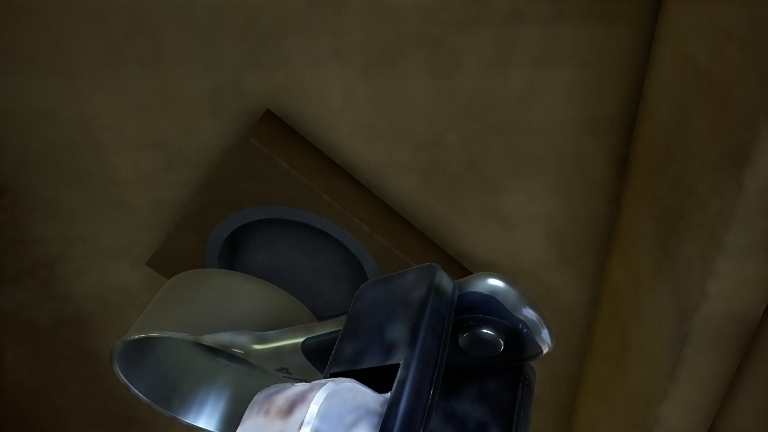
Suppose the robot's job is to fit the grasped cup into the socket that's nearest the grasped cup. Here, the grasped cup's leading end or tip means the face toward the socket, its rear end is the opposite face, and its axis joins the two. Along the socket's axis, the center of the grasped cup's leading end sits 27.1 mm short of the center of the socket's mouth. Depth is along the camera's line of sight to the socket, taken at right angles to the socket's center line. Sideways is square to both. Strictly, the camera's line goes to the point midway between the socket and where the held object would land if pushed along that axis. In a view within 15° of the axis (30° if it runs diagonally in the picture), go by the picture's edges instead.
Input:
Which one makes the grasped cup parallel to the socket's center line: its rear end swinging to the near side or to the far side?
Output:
near side

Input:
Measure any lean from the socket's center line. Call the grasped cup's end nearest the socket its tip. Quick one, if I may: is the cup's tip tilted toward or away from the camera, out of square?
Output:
Toward

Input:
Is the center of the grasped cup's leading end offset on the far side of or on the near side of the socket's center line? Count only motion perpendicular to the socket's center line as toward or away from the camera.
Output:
near side

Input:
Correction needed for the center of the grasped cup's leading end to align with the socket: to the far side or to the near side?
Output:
far side

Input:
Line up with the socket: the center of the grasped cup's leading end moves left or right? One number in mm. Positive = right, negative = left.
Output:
8.6

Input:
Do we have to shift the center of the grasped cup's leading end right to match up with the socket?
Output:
yes

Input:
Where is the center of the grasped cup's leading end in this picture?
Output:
(245, 321)

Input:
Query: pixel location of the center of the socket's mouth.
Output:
(293, 281)

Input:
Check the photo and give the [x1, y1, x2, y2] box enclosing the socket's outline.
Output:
[217, 218, 370, 334]

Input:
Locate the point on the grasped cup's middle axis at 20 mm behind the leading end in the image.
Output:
(219, 378)

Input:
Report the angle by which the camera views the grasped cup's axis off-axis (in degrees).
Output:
61

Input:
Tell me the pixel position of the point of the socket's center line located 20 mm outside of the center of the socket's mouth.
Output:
(274, 322)

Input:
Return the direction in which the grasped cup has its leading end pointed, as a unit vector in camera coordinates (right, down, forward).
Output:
[0.20, -0.69, 0.70]

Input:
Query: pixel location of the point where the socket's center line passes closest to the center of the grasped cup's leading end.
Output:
(267, 338)

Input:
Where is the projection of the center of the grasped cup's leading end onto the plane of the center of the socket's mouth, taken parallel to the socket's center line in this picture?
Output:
(274, 265)

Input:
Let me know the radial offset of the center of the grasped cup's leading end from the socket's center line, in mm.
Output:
9.4
